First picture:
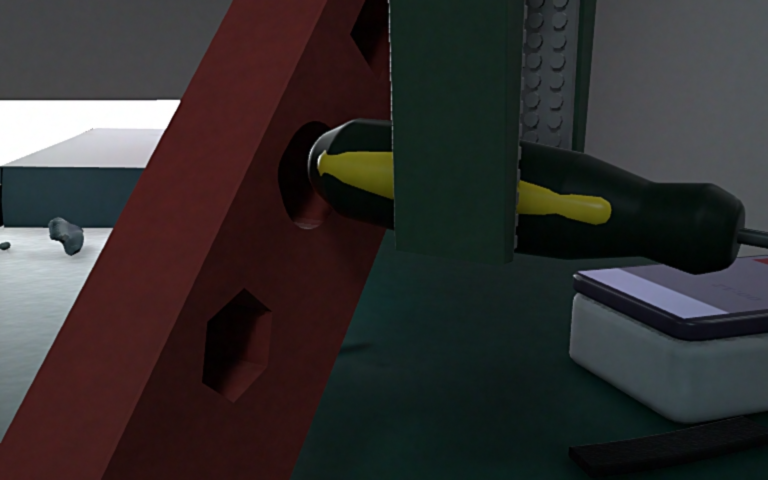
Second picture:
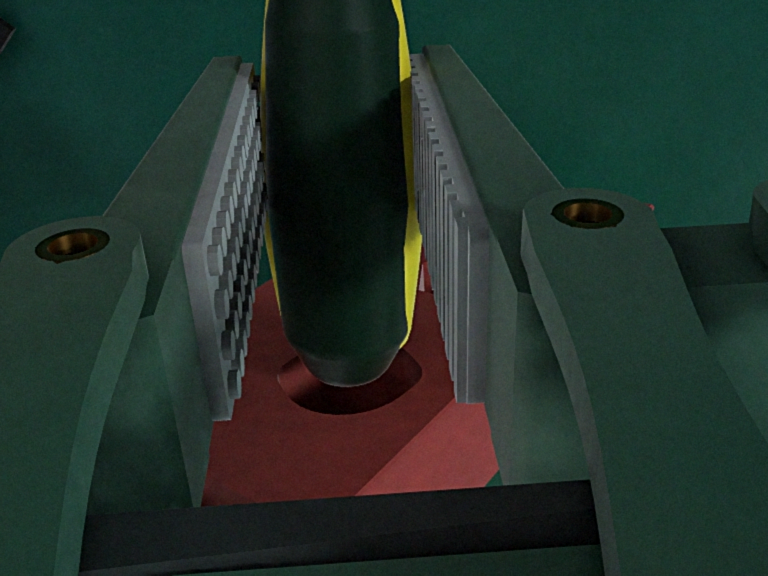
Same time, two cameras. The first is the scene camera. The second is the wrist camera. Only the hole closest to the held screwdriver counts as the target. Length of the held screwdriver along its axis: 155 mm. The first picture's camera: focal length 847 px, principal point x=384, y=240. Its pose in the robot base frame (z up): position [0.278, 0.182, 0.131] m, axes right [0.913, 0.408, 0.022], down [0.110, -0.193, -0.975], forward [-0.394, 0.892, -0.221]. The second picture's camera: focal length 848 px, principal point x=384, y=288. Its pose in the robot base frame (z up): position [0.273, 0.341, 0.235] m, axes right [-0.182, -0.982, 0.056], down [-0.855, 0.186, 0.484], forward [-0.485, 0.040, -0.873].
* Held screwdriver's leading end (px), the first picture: x=321, y=162
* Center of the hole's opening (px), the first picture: x=313, y=175
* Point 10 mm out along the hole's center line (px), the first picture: x=349, y=179
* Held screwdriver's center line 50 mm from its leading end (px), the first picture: x=516, y=196
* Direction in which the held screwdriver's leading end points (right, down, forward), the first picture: [-0.83, -0.19, 0.53]
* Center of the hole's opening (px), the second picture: x=349, y=373
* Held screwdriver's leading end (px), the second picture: x=348, y=372
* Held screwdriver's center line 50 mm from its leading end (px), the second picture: x=338, y=105
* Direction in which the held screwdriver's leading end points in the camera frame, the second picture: [0.01, 0.90, 0.44]
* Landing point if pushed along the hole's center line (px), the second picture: x=349, y=383
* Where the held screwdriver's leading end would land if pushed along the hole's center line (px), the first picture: x=313, y=161
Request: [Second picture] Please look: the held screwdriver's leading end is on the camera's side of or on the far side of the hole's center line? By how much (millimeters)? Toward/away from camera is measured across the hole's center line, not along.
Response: Camera's side, 3.2 mm
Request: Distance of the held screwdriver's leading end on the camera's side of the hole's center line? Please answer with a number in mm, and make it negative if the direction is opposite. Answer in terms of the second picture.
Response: 3.2
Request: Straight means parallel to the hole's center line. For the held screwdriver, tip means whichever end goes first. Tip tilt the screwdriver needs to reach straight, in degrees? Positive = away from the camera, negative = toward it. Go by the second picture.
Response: +2.4°
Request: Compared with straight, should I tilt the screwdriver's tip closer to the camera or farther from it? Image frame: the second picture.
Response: Farther from the camera.
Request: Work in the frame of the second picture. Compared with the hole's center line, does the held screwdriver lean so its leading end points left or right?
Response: Left
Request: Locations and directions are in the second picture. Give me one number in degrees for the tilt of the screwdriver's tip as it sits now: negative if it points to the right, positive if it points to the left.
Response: +3.8°
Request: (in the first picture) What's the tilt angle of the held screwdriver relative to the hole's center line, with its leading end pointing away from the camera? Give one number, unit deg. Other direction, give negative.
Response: 3.2
